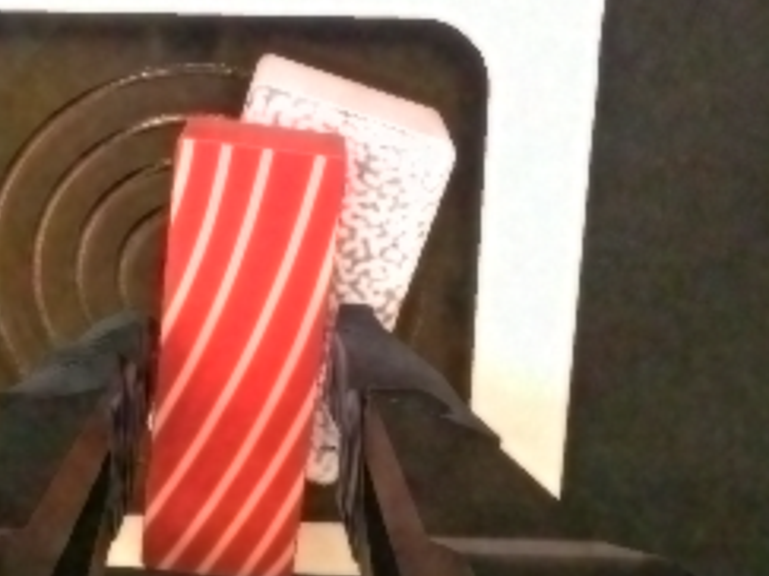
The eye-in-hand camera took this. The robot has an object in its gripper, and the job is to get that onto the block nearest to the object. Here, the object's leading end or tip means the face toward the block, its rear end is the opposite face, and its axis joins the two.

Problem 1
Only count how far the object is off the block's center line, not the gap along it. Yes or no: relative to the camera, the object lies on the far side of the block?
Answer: Yes
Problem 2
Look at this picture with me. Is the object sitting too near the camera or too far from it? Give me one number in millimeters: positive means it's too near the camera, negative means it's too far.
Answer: -2.5 mm
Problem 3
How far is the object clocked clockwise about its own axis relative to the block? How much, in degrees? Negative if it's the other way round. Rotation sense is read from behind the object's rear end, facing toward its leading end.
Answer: -11
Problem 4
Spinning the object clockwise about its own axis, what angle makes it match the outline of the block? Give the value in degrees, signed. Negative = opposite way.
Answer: +11
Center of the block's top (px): (295, 295)
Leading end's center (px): (244, 336)
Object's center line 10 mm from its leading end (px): (237, 374)
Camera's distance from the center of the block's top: 15.5 cm
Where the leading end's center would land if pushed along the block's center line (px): (250, 302)
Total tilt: 0°
